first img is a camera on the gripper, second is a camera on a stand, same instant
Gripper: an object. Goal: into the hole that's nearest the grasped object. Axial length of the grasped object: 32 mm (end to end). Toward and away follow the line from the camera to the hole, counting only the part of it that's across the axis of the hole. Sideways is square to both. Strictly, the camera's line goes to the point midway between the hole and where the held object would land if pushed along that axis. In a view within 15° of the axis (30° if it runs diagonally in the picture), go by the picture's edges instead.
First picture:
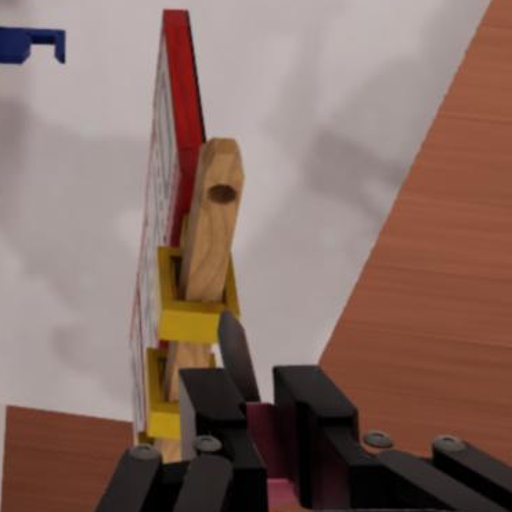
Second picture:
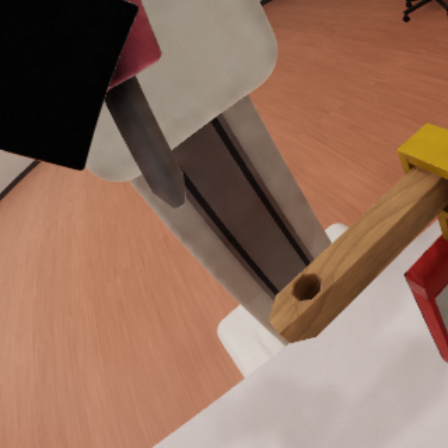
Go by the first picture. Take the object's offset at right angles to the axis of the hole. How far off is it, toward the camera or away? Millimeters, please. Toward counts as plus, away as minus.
+9.1 mm

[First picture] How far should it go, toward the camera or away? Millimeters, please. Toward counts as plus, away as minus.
-9.1 mm

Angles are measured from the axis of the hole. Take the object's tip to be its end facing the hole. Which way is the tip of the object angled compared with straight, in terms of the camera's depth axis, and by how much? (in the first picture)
Toward the camera, 9°

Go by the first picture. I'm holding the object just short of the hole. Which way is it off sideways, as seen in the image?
Left.

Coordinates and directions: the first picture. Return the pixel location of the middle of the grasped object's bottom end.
[225, 311]

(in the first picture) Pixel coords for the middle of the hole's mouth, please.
[221, 194]

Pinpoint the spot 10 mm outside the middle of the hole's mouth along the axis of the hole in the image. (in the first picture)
[226, 231]

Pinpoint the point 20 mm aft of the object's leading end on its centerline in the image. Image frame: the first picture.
[250, 421]

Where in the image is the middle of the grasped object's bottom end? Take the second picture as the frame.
[180, 204]

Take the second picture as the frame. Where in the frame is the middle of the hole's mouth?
[307, 287]

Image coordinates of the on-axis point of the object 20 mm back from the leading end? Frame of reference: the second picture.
[114, 75]

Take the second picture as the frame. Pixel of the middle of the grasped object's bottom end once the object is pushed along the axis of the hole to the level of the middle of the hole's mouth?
[288, 326]

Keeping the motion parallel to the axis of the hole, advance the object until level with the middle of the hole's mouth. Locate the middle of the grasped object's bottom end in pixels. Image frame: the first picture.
[206, 168]

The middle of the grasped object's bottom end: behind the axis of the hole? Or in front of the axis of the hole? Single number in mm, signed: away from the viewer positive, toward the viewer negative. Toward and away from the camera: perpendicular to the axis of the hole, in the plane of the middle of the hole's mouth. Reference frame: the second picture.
-4.7
